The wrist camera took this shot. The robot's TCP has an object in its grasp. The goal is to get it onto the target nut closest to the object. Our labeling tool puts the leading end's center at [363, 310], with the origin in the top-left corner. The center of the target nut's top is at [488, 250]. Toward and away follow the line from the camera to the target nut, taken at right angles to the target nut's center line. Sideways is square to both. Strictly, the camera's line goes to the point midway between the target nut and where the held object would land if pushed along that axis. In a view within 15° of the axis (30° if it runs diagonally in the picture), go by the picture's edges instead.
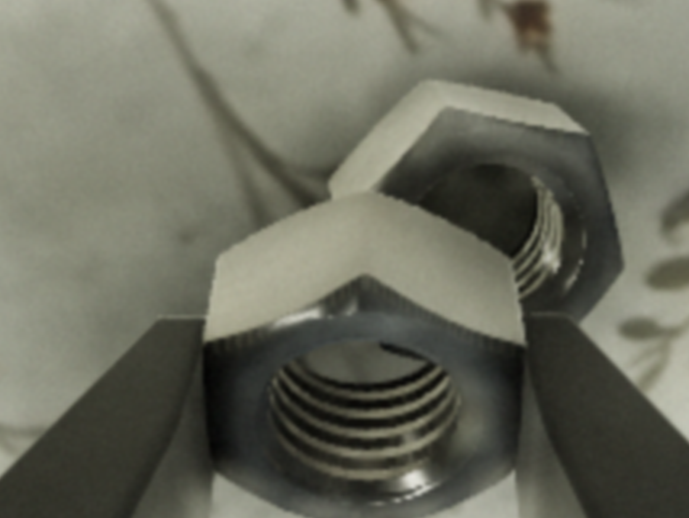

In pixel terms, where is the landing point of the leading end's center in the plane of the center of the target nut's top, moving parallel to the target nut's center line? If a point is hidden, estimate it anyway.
[357, 288]
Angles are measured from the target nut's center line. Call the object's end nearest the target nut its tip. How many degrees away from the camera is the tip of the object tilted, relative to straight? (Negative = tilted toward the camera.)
-12°
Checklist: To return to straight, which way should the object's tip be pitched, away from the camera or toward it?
The tip should be pitched 12° away from the camera.
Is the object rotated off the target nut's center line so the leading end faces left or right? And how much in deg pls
right, 14°
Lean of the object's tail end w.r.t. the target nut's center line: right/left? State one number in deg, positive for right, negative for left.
-14
